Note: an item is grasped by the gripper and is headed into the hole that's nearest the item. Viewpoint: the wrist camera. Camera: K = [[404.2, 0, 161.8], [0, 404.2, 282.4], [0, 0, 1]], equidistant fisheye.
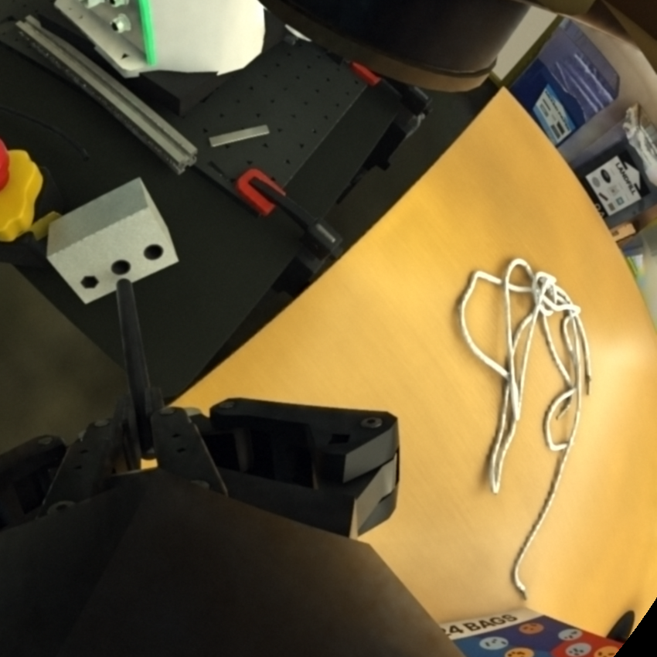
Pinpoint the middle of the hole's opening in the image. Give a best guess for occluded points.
(120, 267)

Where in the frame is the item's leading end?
(123, 282)

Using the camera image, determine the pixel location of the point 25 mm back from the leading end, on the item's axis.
(127, 307)

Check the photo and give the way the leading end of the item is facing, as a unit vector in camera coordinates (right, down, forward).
[-0.16, -0.57, 0.81]

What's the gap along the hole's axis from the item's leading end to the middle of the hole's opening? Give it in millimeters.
10.7 mm

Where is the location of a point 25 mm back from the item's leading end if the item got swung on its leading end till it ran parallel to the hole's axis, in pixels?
(128, 311)

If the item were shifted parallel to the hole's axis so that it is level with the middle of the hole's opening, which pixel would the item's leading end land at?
(121, 271)

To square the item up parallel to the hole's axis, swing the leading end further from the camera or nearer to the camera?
nearer

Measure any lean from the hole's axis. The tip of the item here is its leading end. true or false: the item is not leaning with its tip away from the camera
false

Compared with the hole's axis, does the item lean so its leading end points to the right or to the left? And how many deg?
right, 0.6 degrees

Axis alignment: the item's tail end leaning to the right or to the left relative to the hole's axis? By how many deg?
left, 0.6 degrees

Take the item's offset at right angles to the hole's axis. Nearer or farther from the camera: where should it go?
nearer

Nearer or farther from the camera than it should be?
farther

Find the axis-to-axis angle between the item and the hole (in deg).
7.0 degrees
